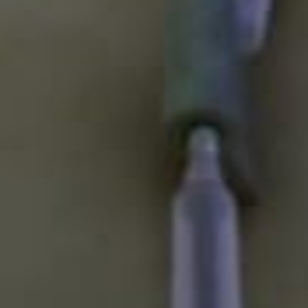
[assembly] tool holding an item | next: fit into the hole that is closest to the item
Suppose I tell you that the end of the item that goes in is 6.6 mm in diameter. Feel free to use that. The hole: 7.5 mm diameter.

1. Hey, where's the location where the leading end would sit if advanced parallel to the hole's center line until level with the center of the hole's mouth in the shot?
[202, 128]
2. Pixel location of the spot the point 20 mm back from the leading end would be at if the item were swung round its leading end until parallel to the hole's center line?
[204, 226]
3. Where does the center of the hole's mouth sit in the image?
[202, 135]
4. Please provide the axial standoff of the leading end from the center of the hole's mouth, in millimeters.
2.1
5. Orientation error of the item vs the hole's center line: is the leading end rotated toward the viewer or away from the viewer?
away
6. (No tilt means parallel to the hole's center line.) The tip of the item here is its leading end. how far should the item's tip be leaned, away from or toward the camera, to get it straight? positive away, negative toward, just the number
-3°
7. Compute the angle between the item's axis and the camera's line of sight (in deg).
44
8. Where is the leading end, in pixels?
[202, 137]
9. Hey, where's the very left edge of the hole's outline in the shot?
[181, 136]
